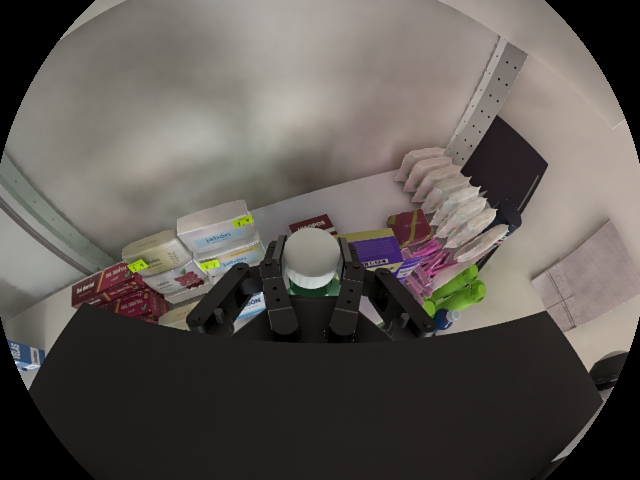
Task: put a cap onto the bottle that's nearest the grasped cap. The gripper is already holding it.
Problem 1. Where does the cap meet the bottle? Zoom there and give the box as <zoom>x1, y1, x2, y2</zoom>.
<zoom>240, 210, 360, 330</zoom>
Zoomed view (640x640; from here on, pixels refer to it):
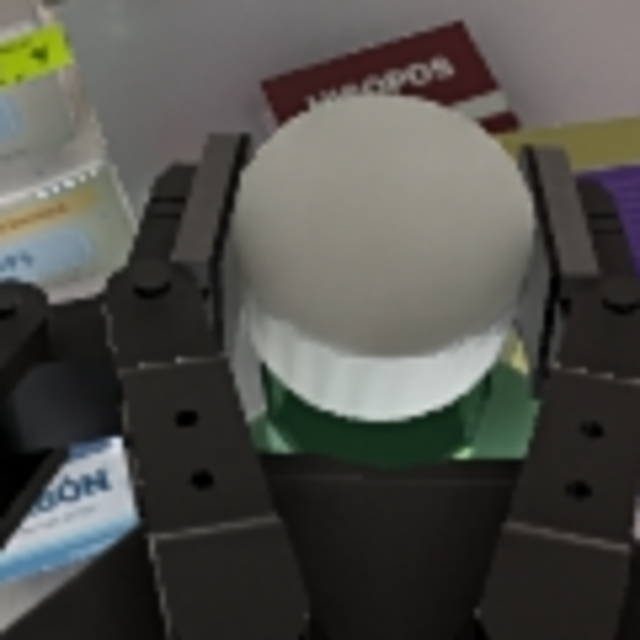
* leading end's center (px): (377, 296)
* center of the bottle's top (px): (376, 378)
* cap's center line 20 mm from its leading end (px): (383, 254)
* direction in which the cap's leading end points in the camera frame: [-0.08, 0.42, 0.90]
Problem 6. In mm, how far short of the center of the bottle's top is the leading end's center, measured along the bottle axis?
Can't tell exactly at this size: probably 1 to 22 mm. A closer look would settle it.
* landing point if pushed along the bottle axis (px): (376, 306)
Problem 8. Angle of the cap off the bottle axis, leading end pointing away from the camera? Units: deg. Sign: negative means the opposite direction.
4
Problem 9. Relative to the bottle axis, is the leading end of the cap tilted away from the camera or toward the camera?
away
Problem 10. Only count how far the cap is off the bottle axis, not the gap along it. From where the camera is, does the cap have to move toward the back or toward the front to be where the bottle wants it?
front
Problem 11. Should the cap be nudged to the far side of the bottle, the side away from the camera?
No
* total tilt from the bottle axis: 4°
